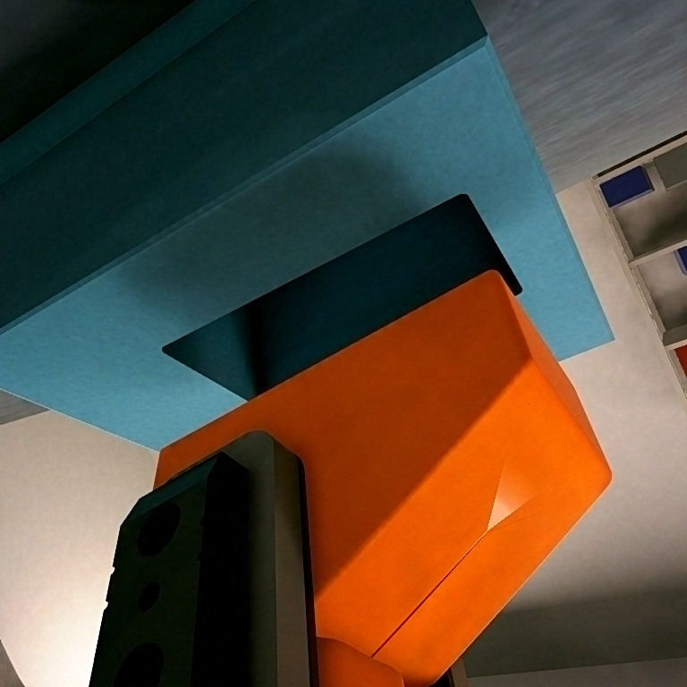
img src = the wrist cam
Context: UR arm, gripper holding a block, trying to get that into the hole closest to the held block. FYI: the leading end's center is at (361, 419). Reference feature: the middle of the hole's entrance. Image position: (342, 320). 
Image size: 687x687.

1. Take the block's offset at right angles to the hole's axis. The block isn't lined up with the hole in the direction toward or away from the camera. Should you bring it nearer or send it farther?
Farther
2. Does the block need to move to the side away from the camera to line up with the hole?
Yes
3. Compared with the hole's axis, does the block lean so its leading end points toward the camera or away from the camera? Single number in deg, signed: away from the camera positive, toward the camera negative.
13.5
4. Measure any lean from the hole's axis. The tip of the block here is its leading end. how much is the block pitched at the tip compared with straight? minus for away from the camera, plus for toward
-13.5°
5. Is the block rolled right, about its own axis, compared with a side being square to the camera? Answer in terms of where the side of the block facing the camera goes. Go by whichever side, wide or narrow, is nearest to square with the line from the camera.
No
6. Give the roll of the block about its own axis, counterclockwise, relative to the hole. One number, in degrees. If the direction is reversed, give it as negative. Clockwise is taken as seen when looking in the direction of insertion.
3.0
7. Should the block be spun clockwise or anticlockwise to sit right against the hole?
clockwise
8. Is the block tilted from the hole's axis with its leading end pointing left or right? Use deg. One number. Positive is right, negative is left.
3.4
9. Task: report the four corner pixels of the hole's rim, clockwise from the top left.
(157, 349), (465, 191), (525, 291), (259, 407)
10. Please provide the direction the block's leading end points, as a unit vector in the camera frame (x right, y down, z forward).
[-0.06, -0.68, 0.73]
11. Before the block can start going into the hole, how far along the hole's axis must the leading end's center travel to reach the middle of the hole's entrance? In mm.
25.3 mm
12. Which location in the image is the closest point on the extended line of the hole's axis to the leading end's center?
(362, 435)
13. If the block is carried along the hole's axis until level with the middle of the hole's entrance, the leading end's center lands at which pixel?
(340, 301)
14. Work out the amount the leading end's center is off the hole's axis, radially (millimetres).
6.2 mm
